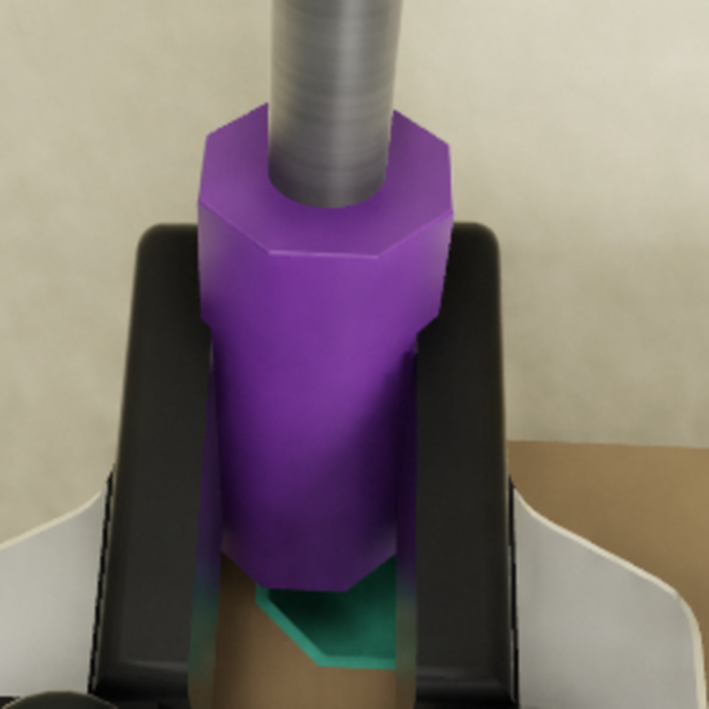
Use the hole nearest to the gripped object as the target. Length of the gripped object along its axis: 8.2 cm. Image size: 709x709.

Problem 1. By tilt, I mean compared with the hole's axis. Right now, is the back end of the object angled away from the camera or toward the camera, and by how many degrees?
Away from the camera, 8 degrees
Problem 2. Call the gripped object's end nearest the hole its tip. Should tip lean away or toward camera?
away
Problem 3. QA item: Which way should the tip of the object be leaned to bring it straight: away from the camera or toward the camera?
The tip should be leaned 8° away from the camera.
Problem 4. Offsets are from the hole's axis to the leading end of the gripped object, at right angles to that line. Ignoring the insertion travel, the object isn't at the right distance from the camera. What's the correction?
Bring it closer to the camera.
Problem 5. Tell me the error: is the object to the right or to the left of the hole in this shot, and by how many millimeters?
To the left, 6.0 millimeters
